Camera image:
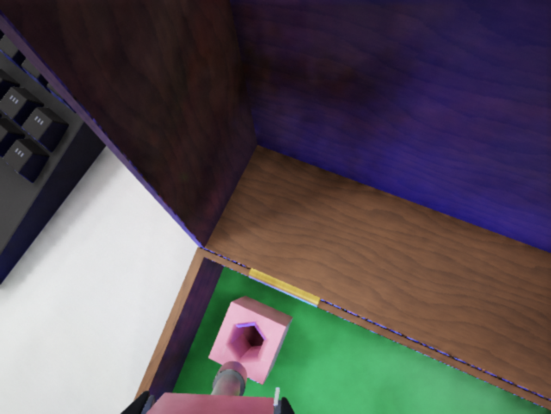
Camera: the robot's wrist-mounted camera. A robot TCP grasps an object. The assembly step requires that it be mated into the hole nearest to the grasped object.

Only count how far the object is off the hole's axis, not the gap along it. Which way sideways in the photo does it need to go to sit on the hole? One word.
right

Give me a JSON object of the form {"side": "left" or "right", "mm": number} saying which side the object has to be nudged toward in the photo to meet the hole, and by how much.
{"side": "right", "mm": 2}

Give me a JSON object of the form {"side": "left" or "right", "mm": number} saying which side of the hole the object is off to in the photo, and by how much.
{"side": "left", "mm": 2}

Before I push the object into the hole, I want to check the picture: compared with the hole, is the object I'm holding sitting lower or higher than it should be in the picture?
lower

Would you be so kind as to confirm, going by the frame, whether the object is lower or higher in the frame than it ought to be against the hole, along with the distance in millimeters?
Lower, 9 mm

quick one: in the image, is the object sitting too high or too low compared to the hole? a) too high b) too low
b

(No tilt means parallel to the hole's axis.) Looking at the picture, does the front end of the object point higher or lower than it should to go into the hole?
lower

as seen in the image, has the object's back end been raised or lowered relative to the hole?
it's been raised.

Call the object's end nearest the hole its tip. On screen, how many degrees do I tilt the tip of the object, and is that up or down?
3°, up

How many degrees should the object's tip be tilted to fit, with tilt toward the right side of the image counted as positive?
10°
